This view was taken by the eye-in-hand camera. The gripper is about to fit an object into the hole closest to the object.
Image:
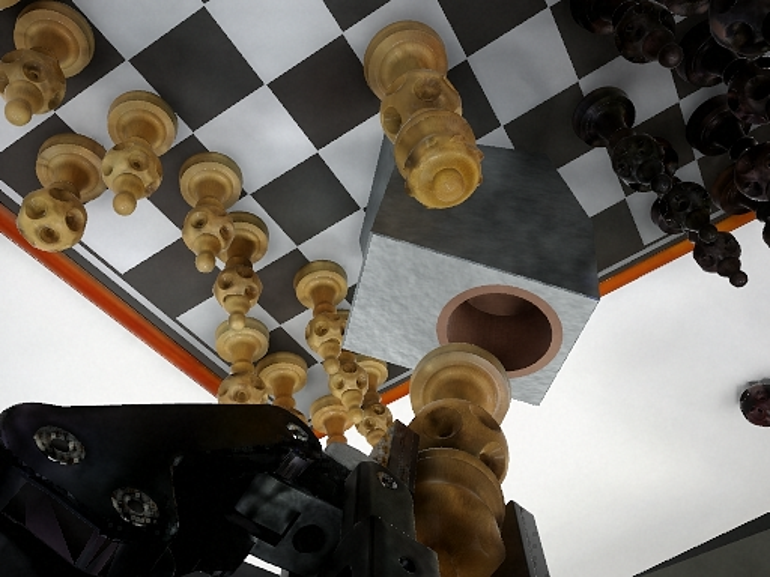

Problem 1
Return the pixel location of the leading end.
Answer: (460, 389)
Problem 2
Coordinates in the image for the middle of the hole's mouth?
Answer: (498, 334)
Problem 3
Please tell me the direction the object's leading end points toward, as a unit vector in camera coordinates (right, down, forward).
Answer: [0.15, -0.21, 0.97]
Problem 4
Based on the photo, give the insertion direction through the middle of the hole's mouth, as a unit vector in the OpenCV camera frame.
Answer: [0.18, -0.61, 0.77]
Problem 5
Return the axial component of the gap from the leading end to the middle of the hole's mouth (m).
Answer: 0.0328 m
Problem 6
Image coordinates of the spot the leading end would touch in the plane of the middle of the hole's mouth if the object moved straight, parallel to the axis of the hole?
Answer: (468, 329)
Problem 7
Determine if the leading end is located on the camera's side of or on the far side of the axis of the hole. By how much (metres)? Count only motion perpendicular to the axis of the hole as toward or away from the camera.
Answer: camera's side, 0.0008 m
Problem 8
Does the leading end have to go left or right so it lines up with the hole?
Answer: right
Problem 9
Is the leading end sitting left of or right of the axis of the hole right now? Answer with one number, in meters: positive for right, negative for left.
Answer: -0.0119
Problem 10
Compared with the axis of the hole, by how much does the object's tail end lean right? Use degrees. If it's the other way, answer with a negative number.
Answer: 1
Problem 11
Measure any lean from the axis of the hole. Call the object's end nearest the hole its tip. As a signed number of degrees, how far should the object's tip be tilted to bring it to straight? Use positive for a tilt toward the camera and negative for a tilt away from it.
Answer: +25°
